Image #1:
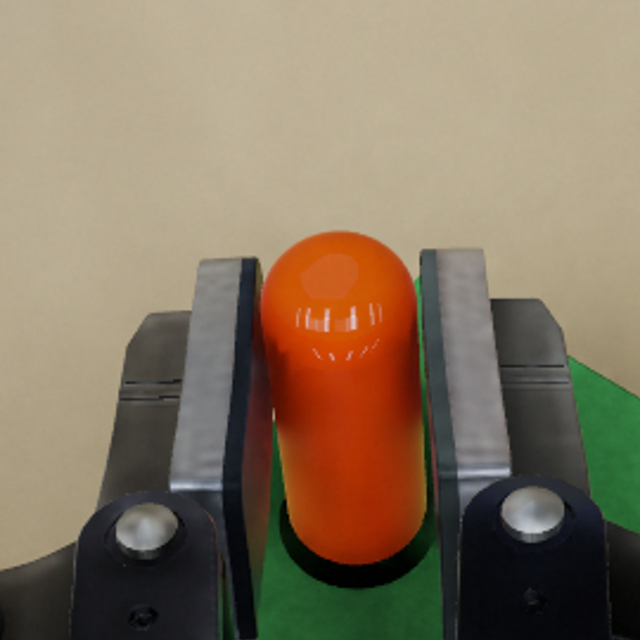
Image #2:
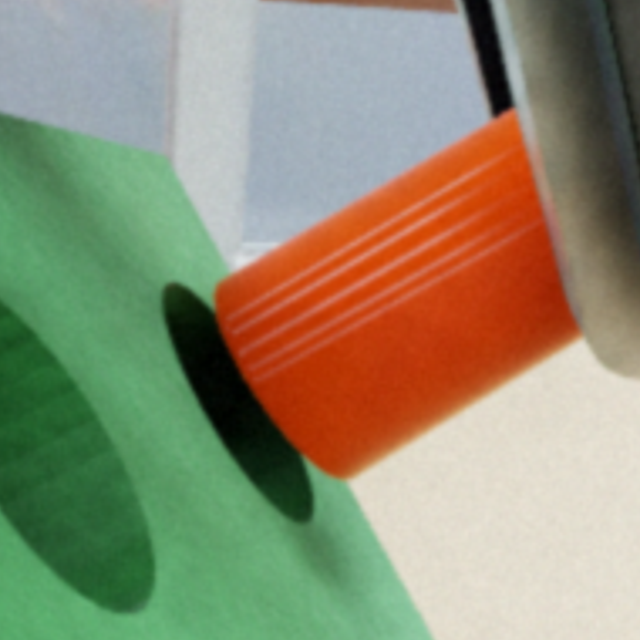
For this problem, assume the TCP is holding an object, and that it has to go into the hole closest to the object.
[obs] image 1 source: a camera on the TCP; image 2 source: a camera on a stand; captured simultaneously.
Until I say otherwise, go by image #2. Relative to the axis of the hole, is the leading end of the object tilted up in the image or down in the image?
Down
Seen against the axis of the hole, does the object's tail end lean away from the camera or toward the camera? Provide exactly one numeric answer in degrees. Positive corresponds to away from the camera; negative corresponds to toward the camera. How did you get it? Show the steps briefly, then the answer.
If it were straight, the object would be seen about 77° from end-on
It's seen about 76° from end-on
Its tail end leans 77 - 76 = 1° toward the camera, so its leading end points away from the camera
Answer: -1
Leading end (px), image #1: (357, 503)
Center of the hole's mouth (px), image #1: (357, 518)
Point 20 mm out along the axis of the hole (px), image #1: (352, 424)
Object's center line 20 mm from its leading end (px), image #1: (349, 418)
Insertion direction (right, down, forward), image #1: [0.04, 0.64, 0.77]
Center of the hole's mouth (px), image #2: (241, 404)
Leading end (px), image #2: (282, 383)
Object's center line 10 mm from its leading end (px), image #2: (403, 311)
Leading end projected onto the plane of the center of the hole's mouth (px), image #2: (241, 404)
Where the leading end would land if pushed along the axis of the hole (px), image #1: (358, 517)
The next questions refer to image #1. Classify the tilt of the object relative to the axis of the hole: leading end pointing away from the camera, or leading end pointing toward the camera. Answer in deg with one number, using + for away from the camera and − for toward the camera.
4
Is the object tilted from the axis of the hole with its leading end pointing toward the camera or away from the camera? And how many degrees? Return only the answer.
4 degrees away
